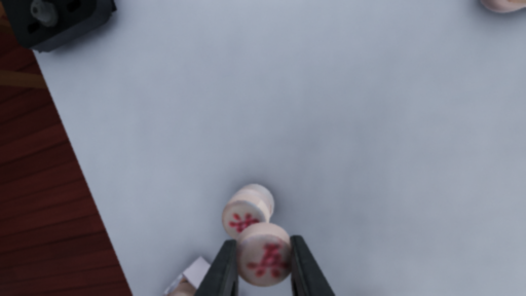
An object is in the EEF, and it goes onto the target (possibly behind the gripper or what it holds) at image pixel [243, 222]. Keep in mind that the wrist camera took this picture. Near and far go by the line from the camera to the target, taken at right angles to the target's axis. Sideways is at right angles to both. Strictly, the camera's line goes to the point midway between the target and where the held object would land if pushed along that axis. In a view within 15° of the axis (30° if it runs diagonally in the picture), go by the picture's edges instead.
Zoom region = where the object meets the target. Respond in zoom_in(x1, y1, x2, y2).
zoom_in(200, 116, 380, 296)
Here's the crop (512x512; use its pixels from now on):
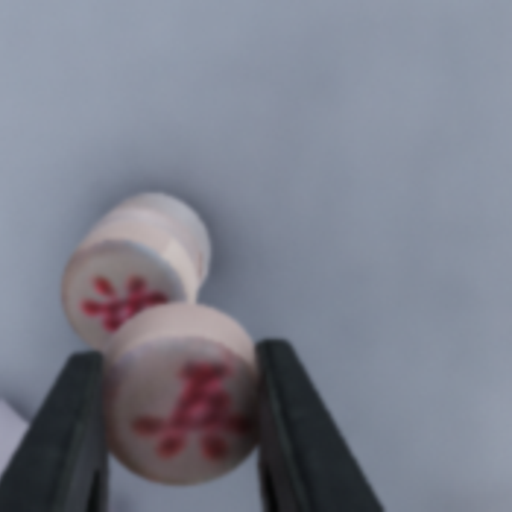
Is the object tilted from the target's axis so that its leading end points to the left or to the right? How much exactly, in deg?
Left, 10°
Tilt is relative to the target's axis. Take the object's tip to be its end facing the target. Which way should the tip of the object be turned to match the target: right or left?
Right
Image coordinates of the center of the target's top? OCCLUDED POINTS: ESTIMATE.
[122, 302]
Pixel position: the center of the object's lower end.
[180, 372]
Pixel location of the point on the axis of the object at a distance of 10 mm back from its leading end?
[181, 415]
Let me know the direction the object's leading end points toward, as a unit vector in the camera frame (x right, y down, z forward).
[0.00, -0.18, 0.98]
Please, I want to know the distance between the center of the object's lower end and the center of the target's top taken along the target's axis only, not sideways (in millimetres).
15 mm
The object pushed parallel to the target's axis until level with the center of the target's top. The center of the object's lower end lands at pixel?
[196, 321]
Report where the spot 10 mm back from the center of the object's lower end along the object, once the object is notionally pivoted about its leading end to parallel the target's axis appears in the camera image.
[168, 414]
